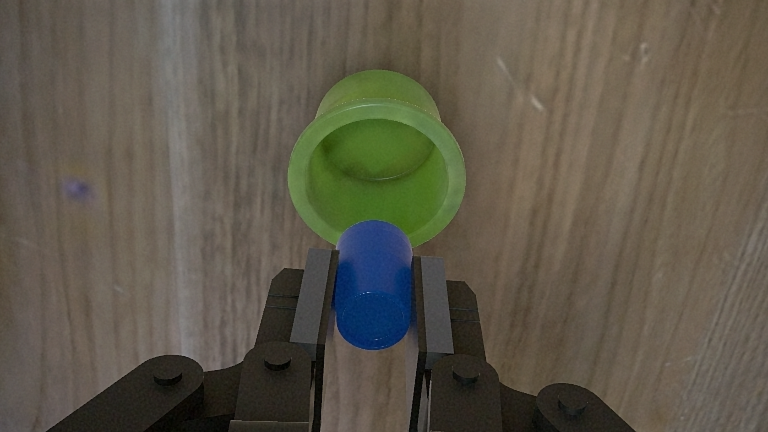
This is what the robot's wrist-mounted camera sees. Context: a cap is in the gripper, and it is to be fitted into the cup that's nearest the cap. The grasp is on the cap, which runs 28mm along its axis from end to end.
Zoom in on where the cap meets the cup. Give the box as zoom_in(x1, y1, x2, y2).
zoom_in(110, 0, 540, 430)
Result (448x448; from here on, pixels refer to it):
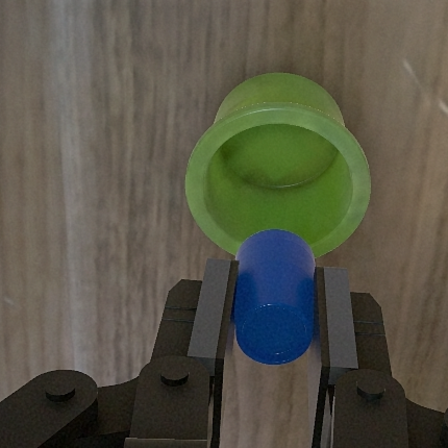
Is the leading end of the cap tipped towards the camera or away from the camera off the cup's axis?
away
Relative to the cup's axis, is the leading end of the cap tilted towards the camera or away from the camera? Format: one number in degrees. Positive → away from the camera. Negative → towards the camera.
5
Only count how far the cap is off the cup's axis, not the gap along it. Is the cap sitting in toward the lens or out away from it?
in
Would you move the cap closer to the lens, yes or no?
No
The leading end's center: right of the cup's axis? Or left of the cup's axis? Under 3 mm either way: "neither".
neither
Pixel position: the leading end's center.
[274, 263]
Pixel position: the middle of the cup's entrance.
[277, 191]
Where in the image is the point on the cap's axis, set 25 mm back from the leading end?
[274, 327]
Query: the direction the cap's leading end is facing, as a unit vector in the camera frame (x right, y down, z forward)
[0.00, -0.49, 0.87]
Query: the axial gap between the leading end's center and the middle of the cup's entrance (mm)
45 mm
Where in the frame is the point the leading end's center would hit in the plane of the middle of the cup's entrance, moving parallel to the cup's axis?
[277, 163]
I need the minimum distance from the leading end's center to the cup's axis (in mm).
9 mm
